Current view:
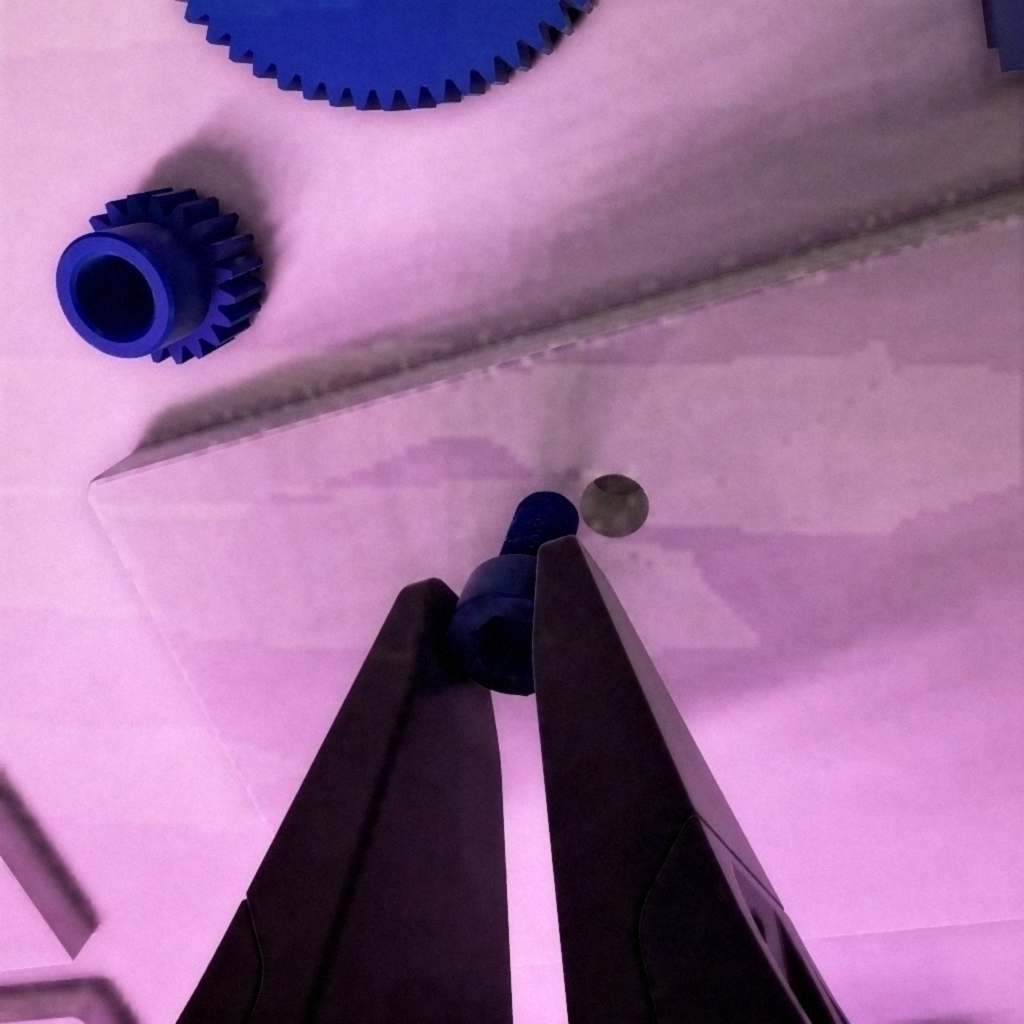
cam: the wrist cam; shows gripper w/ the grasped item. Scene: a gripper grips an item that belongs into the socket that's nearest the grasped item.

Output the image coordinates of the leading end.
(547, 518)
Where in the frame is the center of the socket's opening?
(614, 506)
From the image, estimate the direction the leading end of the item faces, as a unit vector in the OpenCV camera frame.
[0.19, -0.45, 0.87]
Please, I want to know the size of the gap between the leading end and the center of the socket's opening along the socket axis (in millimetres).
5.3
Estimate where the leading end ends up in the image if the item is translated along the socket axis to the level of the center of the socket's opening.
(552, 501)
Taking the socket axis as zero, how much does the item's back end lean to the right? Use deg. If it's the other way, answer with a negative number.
-1.5
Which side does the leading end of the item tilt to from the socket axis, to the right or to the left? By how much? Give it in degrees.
1.5° right
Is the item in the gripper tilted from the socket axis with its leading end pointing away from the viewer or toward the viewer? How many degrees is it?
2.4° toward
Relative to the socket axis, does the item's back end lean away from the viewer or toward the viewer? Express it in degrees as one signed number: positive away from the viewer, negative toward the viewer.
2.4
